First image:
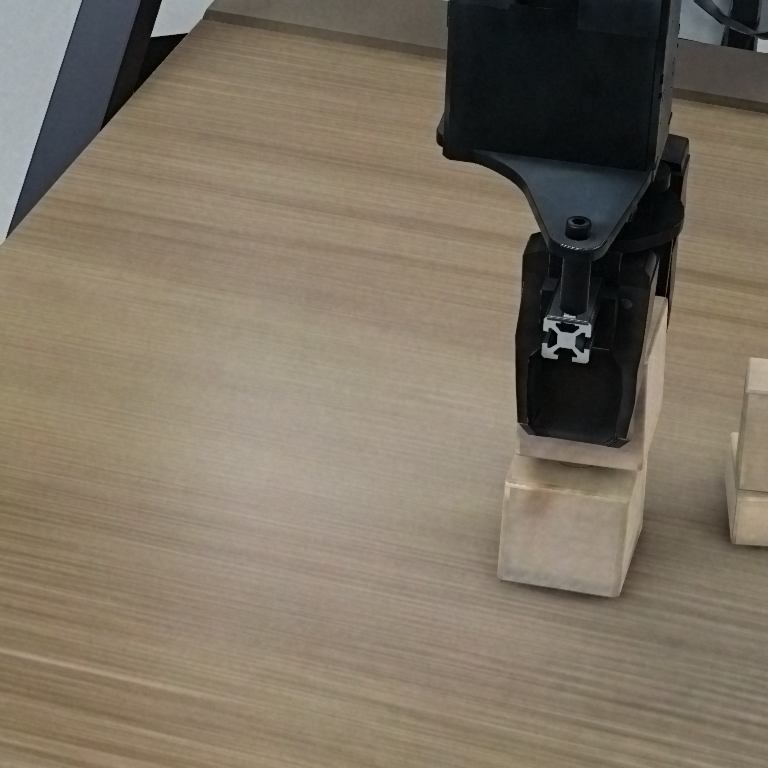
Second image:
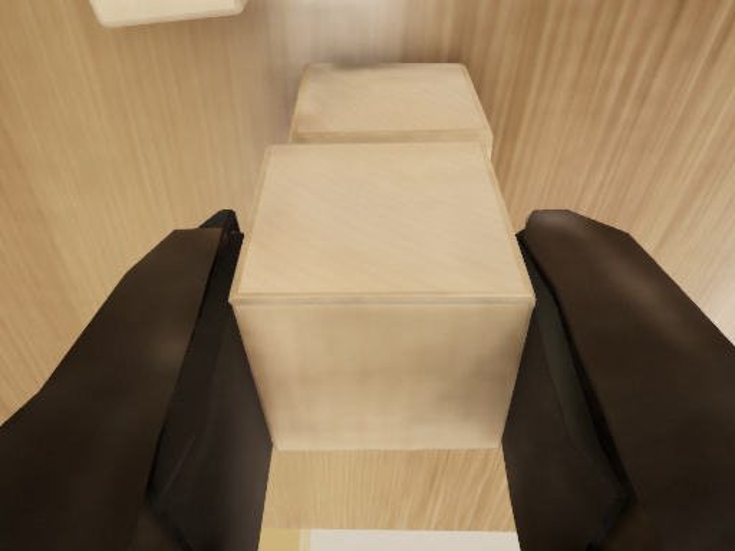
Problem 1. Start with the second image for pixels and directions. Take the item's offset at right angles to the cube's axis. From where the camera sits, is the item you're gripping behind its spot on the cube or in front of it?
In front
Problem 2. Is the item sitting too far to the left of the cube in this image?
Yes
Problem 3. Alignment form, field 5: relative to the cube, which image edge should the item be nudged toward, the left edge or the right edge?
Right edge
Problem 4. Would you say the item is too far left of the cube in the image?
Yes
